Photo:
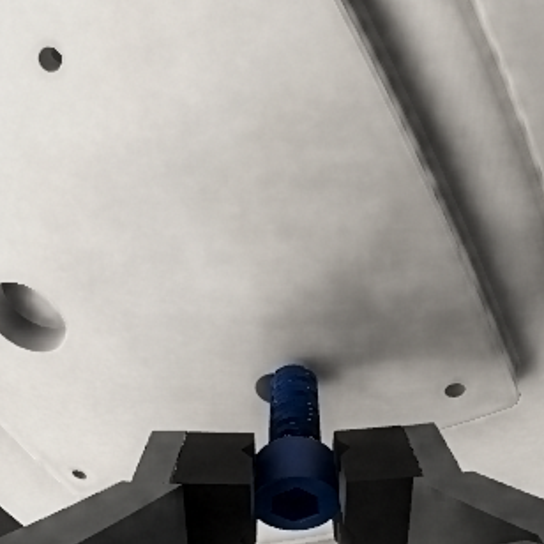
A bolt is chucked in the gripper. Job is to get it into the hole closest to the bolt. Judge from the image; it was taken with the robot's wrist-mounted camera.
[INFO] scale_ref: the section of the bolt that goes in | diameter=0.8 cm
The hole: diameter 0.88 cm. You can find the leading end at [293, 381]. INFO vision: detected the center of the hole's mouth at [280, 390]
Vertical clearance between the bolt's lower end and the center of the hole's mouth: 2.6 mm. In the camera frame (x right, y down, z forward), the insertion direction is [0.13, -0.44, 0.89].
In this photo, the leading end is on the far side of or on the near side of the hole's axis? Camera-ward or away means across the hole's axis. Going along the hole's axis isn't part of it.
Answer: near side

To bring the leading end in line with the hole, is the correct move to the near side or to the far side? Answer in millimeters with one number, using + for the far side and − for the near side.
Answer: 5.8

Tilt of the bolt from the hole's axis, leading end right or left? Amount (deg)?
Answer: left, 5.1°

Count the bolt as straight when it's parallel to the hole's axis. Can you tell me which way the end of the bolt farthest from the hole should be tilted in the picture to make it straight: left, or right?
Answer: Left

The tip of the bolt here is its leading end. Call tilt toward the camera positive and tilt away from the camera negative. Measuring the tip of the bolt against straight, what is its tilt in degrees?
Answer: -8.6°

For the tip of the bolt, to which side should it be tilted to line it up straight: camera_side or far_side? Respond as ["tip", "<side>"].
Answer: ["tip", "camera_side"]

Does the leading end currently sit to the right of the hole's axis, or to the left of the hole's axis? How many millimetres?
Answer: right, 2.2 mm

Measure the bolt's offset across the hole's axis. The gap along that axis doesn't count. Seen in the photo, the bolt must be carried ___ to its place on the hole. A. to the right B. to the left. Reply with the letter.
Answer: B

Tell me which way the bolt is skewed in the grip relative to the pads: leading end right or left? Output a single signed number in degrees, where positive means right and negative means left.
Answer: 1.3

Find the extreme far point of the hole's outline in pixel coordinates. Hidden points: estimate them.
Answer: [278, 405]

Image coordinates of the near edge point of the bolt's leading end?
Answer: [296, 362]

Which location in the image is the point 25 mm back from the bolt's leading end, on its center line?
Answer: [295, 488]

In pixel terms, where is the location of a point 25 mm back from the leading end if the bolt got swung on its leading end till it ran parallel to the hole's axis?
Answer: [277, 501]

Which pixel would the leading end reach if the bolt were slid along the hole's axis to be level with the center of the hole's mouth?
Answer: [295, 370]

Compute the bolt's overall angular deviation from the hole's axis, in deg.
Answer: 9.9°
